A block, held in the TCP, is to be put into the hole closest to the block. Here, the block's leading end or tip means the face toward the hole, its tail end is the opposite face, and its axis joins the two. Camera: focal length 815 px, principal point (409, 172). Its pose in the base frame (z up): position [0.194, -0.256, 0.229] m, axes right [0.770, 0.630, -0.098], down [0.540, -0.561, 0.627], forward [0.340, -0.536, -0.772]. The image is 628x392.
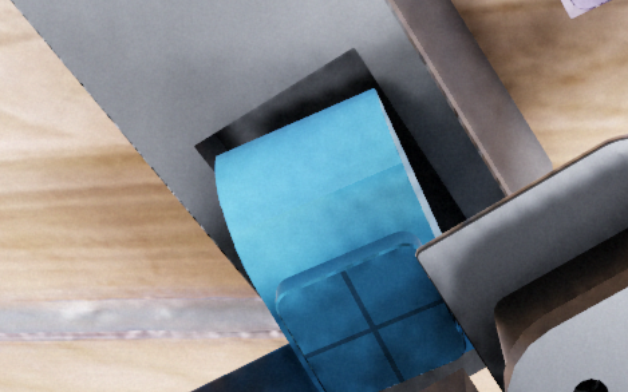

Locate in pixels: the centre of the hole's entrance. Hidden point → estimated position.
(348, 201)
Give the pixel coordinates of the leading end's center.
(348, 225)
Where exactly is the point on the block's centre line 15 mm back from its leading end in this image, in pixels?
(352, 266)
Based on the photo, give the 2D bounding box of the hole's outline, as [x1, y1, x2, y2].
[193, 46, 487, 332]
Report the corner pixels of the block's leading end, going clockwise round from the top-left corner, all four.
(215, 155), (374, 87), (466, 287), (326, 345)
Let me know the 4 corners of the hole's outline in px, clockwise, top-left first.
(193, 146), (354, 46), (487, 250), (343, 332)
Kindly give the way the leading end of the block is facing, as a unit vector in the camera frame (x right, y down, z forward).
[-0.12, -0.42, 0.90]
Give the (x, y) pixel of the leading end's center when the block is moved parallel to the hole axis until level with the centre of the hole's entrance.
(347, 214)
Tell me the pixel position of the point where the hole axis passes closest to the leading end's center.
(349, 211)
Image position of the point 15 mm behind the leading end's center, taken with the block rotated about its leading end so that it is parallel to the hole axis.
(351, 265)
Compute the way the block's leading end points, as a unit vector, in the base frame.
[-0.01, -0.32, -0.95]
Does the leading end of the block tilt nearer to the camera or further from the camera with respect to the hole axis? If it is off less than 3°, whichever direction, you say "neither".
neither
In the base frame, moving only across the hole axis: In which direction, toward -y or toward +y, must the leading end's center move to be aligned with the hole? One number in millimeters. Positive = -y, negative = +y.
-2.3
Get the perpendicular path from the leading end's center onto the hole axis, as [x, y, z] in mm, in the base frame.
[-1.8, 2.3, -0.8]
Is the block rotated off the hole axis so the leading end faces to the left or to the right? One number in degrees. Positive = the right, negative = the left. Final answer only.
0
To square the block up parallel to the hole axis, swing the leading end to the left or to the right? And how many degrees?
0°
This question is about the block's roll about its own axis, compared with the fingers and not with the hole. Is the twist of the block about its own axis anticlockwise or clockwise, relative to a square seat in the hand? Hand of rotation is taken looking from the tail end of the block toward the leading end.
clockwise
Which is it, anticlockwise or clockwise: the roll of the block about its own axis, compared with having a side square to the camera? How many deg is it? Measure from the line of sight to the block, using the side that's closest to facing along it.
19° anticlockwise
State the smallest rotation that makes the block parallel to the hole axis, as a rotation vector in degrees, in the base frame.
[0, -1, 0]
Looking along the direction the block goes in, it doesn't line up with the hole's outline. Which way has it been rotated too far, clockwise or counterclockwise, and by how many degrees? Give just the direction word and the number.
clockwise 8
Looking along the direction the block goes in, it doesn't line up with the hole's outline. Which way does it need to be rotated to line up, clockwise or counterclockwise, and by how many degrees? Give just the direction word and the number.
counterclockwise 8
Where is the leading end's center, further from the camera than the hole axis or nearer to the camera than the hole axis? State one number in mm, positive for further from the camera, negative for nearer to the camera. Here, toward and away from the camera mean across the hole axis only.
3.0
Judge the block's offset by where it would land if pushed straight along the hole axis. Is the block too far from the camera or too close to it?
Too far from the camera, by 3.0 mm.
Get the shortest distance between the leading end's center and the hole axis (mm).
3.0
